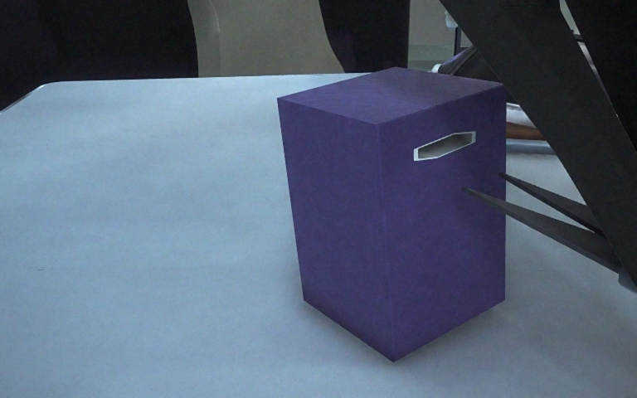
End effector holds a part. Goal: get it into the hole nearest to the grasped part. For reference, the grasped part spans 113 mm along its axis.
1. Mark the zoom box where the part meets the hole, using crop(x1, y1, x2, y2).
crop(347, 30, 637, 320)
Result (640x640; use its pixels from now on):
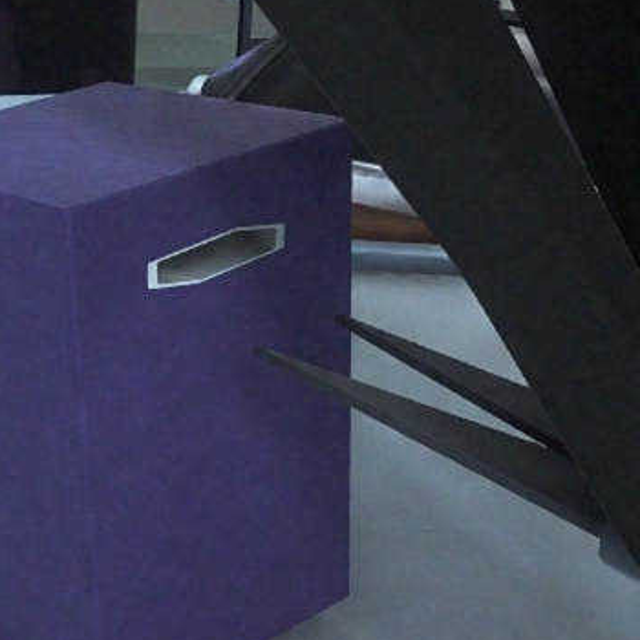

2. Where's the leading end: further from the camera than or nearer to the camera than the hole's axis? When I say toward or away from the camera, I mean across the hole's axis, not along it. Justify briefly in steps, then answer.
Leading end at (295, 333), hole at (218, 255)
Gap along the axis ≈ 5.9 mm
Pushed straight in, it lands at (255, 320)
Its miss has a component of 54.8 px further from the camera
Scale that way ≈ 6.17 px/mm
Offset = 54.8 / 6.17 = 8.9 mm
Answer: further

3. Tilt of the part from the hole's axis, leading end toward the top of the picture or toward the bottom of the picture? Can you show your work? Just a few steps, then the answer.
Leading end at (295, 333)
30 mm back along its center line: (542, 445)
If it were straight, that would be at (546, 411)
The difference has a component of 34.1 px toward the bottom of the picture
At about 10.92 px/mm, that's 34.1 / 10.92 = 3.1 mm
Its tail end leans asin(3.1 / 30) = 6° that way, so its leading end points toward the top of the picture
Answer: up

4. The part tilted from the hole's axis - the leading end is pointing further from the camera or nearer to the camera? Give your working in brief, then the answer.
If it were straight, the part would be seen about 51° from end-on
It's seen about 55° from end-on
Its tail end leans 55 - 51 = 4° further from the camera, so its leading end points nearer to the camera
Answer: nearer

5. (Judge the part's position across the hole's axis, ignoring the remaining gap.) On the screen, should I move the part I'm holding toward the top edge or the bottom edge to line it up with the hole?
top

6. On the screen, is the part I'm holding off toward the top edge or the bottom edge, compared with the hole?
bottom

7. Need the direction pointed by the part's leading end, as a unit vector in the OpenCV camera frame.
[-0.58, -0.37, 0.73]

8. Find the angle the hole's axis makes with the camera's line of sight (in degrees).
48

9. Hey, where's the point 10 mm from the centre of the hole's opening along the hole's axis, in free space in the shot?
(289, 274)
